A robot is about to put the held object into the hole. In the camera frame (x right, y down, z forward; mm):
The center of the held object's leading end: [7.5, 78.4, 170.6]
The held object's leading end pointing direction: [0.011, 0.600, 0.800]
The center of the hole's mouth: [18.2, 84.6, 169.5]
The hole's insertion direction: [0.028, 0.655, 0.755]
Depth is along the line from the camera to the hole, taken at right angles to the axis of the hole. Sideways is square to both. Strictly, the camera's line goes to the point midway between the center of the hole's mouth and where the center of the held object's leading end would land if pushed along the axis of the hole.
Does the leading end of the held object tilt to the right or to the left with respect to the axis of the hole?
left

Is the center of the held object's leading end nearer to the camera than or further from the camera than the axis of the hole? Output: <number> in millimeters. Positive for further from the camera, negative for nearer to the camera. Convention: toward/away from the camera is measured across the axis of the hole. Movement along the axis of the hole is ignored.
3.7

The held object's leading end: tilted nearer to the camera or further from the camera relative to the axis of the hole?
further

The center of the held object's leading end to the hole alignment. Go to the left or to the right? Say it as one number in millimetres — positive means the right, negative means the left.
11.3
